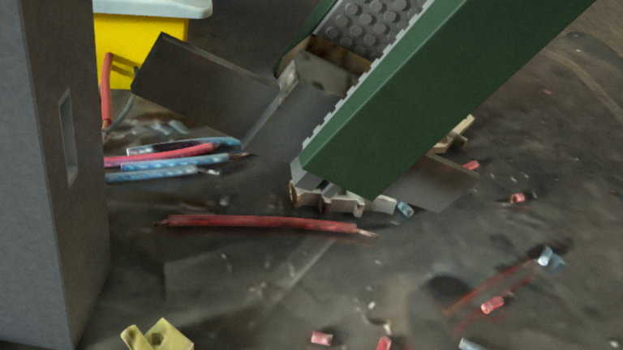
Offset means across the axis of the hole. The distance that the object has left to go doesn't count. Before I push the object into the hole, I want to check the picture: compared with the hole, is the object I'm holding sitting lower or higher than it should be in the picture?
higher
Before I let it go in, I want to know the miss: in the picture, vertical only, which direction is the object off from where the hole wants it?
Up
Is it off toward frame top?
Yes
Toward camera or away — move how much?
4.5 mm toward the camera.
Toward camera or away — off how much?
4.5 mm away from the camera.
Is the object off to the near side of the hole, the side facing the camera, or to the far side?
far
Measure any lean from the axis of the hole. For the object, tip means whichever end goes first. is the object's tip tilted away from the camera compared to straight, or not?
no
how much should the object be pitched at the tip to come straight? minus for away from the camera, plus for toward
-25°
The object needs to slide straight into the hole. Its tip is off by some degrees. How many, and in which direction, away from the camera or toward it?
25 degrees, toward the camera.
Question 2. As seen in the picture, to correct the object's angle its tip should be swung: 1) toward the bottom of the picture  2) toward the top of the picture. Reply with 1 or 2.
1
